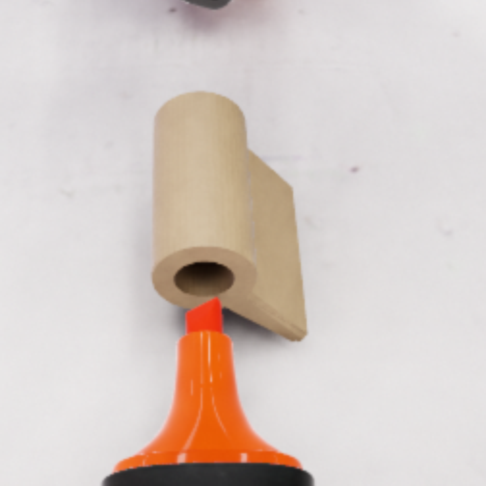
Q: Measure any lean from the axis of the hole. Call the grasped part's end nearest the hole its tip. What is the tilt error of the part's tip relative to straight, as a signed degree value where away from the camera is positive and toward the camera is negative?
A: -6°

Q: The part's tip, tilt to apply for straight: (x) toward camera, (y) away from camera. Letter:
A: y

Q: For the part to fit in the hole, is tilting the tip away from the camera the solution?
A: Yes

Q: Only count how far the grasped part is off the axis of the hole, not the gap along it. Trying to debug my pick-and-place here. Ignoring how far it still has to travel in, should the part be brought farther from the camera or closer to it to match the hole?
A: Farther
